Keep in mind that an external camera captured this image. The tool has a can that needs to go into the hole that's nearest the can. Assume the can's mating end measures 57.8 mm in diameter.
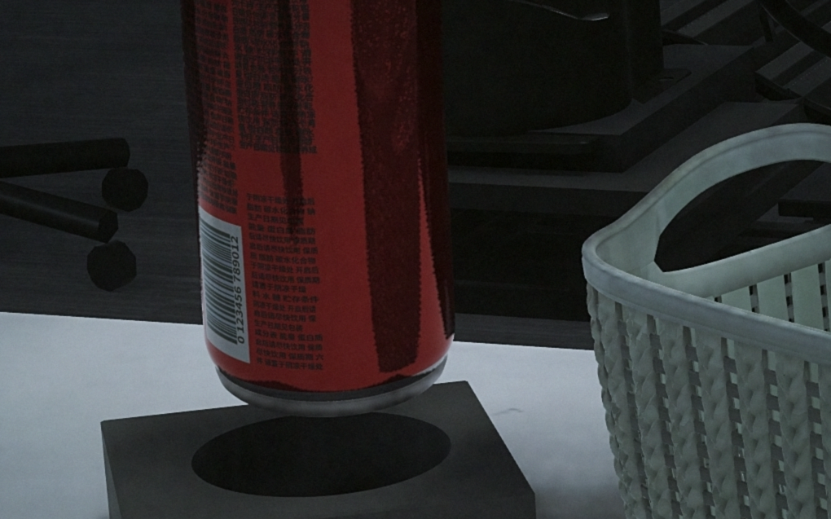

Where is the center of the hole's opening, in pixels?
(321, 452)
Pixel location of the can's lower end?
(331, 368)
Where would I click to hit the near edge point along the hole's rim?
(324, 496)
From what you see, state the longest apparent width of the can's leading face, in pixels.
229 px
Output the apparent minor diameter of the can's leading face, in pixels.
98 px
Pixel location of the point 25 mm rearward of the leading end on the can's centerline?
(326, 269)
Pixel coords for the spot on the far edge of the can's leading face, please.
(328, 320)
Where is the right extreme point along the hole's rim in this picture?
(451, 442)
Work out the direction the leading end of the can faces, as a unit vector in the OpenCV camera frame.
[0.04, 0.92, 0.40]
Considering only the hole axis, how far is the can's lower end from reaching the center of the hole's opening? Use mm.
20.9 mm
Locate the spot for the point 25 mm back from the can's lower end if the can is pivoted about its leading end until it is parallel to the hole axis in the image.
(324, 264)
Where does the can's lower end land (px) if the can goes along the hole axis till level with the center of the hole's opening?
(338, 453)
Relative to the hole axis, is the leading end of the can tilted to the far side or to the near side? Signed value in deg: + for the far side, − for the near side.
8
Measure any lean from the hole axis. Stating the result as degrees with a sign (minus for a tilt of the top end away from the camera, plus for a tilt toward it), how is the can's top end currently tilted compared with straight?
+8°
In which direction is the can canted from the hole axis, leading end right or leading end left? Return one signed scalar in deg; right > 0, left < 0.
-1
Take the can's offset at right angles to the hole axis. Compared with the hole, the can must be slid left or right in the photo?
Left
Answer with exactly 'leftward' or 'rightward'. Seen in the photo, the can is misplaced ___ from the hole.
rightward
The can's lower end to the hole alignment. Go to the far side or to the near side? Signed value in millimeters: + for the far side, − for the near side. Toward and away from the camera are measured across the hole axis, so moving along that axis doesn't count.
1.7
